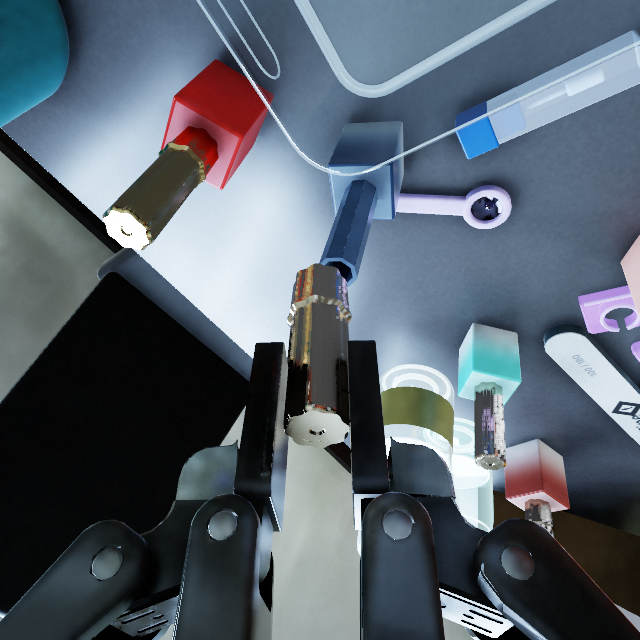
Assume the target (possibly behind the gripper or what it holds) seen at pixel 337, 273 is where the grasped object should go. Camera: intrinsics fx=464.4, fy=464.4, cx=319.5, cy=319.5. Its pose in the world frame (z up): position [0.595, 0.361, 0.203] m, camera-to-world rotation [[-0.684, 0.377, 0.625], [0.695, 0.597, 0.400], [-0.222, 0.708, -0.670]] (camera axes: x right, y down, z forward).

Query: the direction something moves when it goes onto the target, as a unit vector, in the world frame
[0.00, 0.00, -1.00]
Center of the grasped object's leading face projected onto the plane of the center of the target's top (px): (326, 265)
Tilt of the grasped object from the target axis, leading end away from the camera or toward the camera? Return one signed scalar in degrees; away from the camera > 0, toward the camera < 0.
7
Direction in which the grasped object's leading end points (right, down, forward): [0.01, -0.68, 0.74]
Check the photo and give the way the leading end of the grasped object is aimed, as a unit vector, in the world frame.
[0.20, -0.10, -0.98]
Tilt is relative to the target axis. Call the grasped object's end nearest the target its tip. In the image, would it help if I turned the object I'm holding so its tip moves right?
Yes
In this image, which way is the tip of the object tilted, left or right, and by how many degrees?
Left, 11 degrees
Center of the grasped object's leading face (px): (319, 285)
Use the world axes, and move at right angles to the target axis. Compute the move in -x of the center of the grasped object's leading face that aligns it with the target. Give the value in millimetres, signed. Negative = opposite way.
0.8
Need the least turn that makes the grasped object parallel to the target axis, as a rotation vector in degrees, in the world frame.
[6, 11, 0]
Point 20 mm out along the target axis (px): (324, 315)
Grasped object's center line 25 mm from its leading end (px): (318, 342)
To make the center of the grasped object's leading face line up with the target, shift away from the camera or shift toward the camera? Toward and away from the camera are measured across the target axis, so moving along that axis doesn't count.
Away
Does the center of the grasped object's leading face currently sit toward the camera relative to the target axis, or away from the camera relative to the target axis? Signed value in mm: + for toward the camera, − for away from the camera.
1.6
